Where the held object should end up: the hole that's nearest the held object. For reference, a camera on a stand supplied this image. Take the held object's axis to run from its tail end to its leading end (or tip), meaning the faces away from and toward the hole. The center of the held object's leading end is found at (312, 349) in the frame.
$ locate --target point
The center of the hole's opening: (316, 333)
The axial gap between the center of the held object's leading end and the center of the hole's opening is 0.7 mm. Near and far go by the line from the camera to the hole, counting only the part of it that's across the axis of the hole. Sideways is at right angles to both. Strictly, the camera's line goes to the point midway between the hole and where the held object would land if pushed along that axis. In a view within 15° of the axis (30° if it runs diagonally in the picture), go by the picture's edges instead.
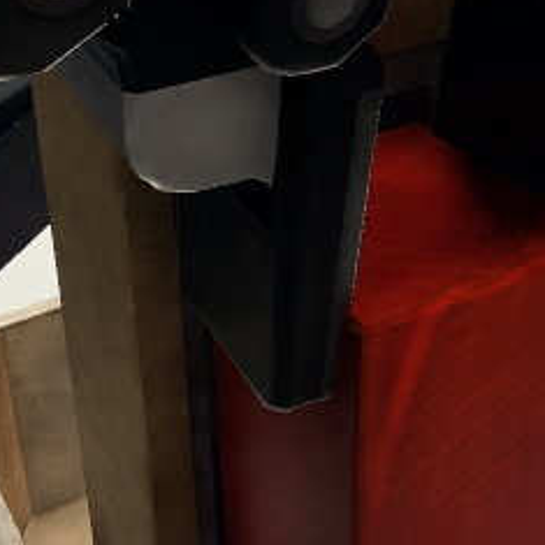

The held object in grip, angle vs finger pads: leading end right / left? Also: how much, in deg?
0°

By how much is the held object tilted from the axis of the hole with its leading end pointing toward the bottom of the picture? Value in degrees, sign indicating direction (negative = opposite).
-2

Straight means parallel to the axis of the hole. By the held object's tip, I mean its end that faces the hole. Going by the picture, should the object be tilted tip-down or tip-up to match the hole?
tip-down

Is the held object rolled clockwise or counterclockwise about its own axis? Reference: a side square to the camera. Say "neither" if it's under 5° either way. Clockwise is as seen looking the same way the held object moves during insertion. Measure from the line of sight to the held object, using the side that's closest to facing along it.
clockwise

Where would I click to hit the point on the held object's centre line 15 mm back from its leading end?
(388, 427)

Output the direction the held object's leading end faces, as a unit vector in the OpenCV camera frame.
[-0.36, -0.38, 0.85]

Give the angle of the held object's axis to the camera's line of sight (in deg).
50

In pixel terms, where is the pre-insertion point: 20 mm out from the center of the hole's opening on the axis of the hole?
(426, 434)

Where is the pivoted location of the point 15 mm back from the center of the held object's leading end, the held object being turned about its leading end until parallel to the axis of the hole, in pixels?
(391, 424)

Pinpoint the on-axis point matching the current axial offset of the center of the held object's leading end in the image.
(320, 336)

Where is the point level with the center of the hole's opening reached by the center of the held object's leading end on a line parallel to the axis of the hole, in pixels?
(309, 346)
